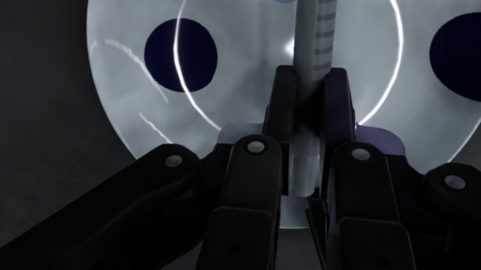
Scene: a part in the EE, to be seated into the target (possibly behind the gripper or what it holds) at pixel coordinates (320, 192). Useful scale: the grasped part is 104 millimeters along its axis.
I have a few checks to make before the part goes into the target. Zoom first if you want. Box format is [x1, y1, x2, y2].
[250, 120, 360, 230]
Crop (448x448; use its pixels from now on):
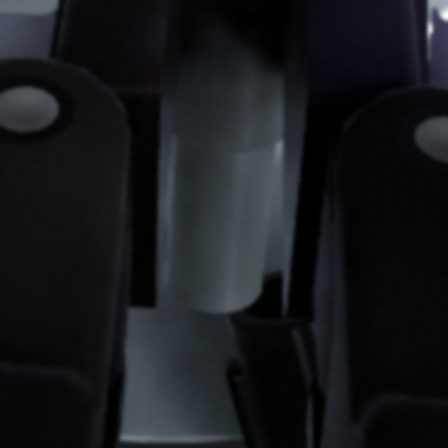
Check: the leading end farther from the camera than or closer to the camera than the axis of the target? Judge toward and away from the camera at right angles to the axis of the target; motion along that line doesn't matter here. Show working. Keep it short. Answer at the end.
Leading end at (213, 282), target at (288, 295)
Gap along the axis ≈ 5.5 mm
Pushed straight in, it lands at (228, 336)
Its miss has a component of 25.4 px closer to the camera
Scale that way ≈ 4.84 px/mm
Offset = 25.4 / 4.84 = 5.2 mm
Answer: closer
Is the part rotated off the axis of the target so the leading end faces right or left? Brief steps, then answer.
Leading end at (213, 282)
20 mm back along its center line: (227, 95)
If it were straight, that would be at (157, 78)
The difference has a component of 63.5 px right
At about 11.78 px/mm, that's 63.5 / 11.78 = 5.4 mm
Its back end leans asin(5.4 / 20) = 16° that way, so its leading end points left
Answer: left
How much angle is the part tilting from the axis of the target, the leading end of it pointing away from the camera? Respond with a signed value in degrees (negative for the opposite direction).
15
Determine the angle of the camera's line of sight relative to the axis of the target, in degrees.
64°
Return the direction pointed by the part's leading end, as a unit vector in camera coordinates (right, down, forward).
[0.02, 0.85, 0.52]
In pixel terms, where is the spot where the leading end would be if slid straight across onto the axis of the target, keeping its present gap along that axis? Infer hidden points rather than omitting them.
(274, 242)
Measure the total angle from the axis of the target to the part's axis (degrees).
22°
